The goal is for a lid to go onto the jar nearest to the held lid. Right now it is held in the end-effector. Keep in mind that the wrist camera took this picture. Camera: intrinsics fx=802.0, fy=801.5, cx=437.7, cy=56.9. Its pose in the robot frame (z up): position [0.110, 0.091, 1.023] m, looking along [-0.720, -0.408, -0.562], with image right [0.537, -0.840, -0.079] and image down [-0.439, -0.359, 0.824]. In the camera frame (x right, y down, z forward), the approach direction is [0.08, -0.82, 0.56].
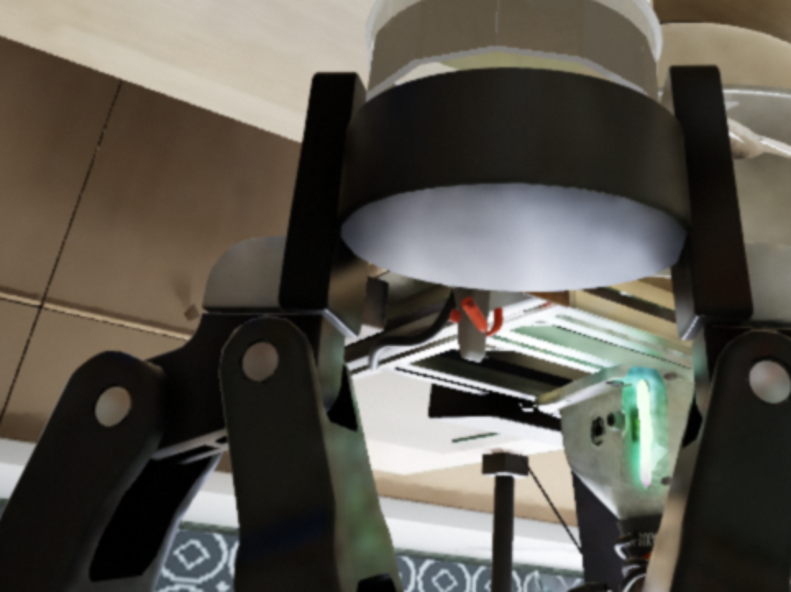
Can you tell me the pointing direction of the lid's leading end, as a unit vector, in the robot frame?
[0.05, 0.06, -1.00]
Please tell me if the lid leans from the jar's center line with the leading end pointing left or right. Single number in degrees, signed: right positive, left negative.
-1
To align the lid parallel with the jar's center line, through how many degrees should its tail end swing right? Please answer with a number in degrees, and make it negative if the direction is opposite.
-1
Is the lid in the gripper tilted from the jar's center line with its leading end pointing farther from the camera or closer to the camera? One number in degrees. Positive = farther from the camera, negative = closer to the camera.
-4
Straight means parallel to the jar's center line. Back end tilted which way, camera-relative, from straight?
Away from the camera.
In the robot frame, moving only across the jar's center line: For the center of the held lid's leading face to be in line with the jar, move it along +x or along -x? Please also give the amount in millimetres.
+x, 1.0 mm
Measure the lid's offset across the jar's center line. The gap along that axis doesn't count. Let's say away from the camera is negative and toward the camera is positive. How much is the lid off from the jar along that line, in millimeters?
-1.8 mm
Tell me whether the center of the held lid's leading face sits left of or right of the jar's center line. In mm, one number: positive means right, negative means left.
0.7
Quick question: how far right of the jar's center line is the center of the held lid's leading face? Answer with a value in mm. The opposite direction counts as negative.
0.7
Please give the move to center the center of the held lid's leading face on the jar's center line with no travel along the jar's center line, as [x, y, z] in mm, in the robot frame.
[1.0, 1.6, 0.0]
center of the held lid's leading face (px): (512, 148)
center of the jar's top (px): (508, 131)
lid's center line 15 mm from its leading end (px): (511, 244)
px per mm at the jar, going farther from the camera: 3.2
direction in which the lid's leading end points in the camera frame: [0.06, -0.86, 0.50]
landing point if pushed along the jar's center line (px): (512, 137)
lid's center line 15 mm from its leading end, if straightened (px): (509, 242)
